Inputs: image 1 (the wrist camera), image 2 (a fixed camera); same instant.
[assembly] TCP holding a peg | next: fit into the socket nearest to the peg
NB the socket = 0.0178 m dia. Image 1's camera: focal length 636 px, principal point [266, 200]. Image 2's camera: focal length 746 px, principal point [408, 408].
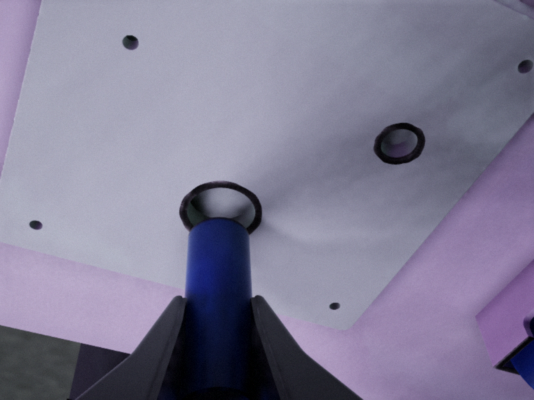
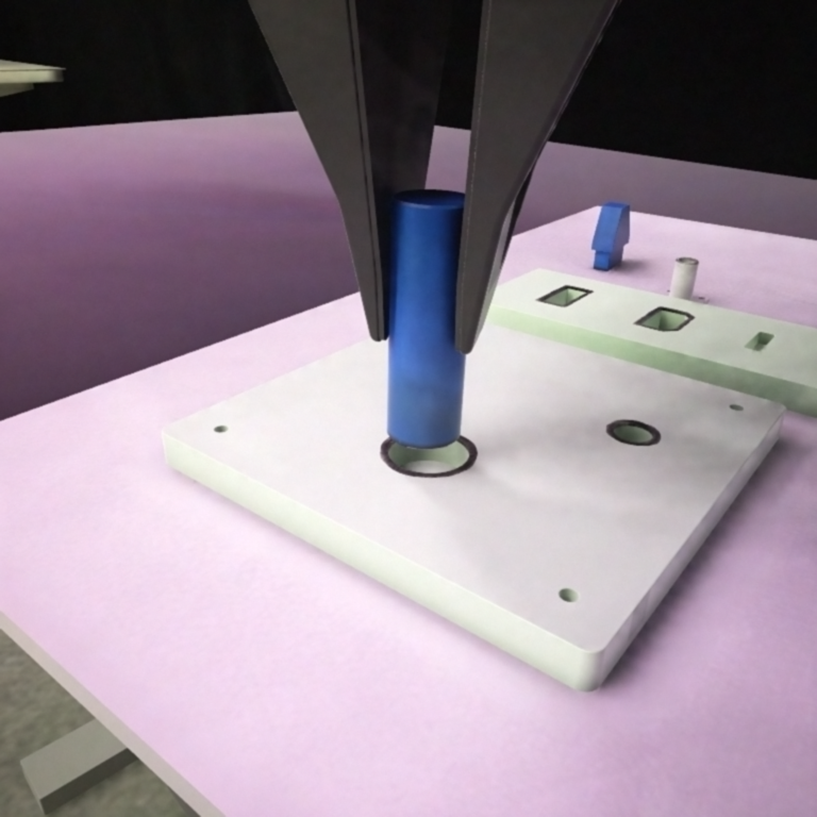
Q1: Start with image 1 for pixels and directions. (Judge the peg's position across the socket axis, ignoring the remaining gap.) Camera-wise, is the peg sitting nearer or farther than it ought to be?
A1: farther
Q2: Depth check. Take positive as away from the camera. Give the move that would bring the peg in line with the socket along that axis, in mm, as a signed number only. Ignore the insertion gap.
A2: -3
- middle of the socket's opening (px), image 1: [221, 213]
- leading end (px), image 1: [218, 238]
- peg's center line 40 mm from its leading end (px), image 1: [218, 369]
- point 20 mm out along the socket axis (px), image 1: [219, 269]
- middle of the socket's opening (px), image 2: [428, 451]
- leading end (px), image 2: [423, 432]
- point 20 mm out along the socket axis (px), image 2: [431, 369]
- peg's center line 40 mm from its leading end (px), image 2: [431, 249]
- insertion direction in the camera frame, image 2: [-0.01, 0.89, 0.46]
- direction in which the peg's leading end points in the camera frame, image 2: [-0.03, 0.89, 0.45]
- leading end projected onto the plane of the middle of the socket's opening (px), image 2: [422, 457]
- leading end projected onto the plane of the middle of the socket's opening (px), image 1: [219, 221]
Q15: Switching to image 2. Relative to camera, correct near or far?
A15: Far
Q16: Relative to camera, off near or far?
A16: Near
